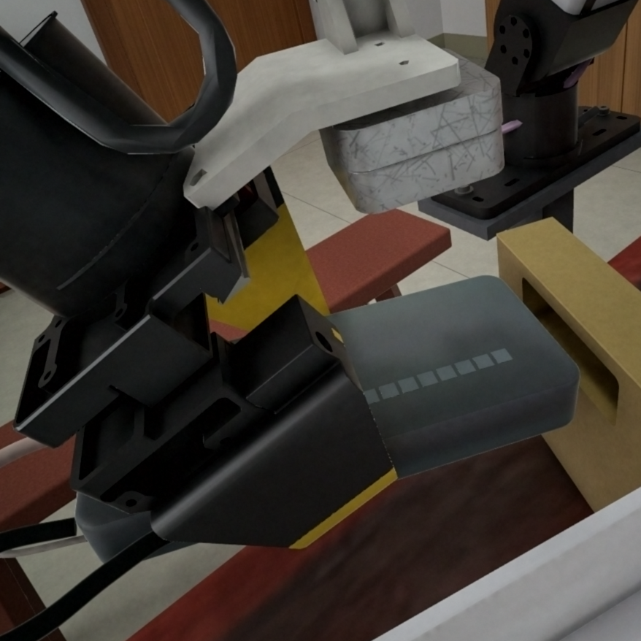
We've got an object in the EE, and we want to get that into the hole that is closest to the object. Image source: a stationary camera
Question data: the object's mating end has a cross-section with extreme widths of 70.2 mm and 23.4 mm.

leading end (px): x=536, y=339
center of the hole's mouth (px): x=564, y=345
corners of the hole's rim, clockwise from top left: x=521, y=274, x=619, y=381, x=615, y=429, x=523, y=318
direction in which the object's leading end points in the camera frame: [0.95, -0.24, 0.18]
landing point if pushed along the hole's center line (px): x=562, y=330

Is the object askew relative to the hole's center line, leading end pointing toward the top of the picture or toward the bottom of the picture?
down

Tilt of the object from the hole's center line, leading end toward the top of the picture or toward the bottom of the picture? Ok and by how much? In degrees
down, 1.9°

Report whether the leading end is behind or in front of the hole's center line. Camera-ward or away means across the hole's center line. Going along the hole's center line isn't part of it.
in front

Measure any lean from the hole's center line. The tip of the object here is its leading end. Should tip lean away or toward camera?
toward
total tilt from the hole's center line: 4.2°
